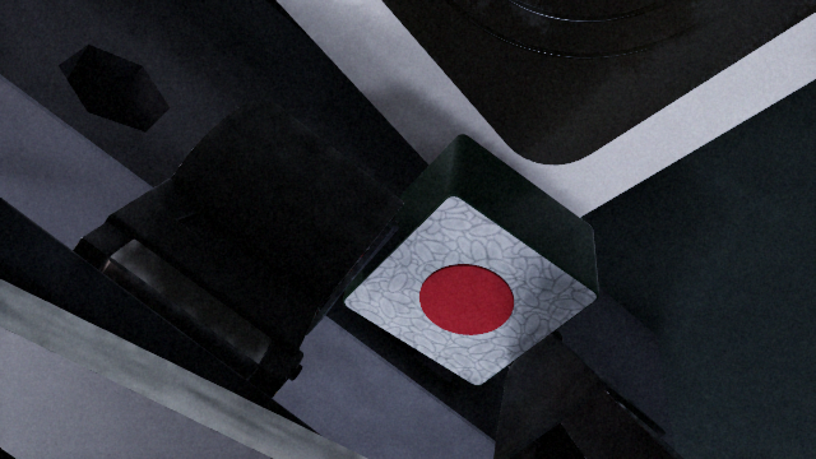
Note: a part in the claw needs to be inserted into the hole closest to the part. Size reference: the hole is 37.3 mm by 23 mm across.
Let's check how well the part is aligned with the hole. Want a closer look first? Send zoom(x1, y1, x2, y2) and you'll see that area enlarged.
zoom(190, 109, 540, 459)
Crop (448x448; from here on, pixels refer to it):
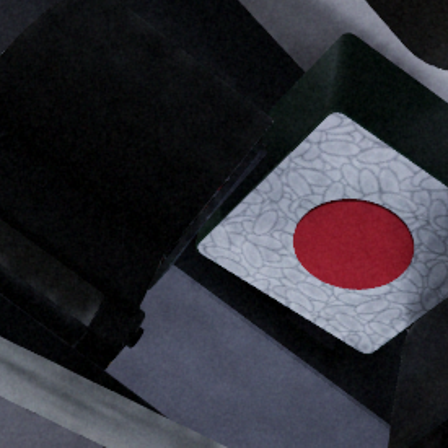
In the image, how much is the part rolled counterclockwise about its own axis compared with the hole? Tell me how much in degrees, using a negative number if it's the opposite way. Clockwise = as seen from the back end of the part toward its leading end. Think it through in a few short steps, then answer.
Across its leading end, its midline runs from [203, 206] to [371, 312]
Matched to the hole, that would run from [204, 201] to [370, 317]
So it's rolled about 4° counterclockwise
Final answer: 4
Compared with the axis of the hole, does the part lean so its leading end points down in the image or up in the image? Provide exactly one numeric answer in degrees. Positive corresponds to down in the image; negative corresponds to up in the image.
2
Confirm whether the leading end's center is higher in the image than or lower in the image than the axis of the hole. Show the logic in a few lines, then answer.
Leading end at [289, 261], hole at [263, 248]
Gap along the axis ≈ 4.7 mm
Pushed straight in, it lands at [272, 275]
Its miss has a component of 26.4 px down in the image
Scale that way ≈ 5.74 px/mm
Offset = 26.4 / 5.74 = 4.6 mm
Final answer: Lower
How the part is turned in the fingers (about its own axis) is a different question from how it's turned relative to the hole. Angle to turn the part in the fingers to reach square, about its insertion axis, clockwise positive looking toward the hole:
+10°
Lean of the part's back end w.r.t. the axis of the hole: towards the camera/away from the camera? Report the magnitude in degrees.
Towards, 3°
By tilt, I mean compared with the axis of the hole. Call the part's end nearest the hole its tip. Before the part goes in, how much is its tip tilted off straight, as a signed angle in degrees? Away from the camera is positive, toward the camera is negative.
+3°
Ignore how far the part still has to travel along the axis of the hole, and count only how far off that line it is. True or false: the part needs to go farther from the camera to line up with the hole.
True
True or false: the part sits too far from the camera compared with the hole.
False
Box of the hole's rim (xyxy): [163, 148, 347, 353]
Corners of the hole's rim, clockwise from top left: [196, 148], [347, 267], [333, 353], [163, 226]
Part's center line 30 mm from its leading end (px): [405, 158]
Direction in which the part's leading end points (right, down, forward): [-0.59, 0.59, 0.56]
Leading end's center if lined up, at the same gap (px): [280, 234]
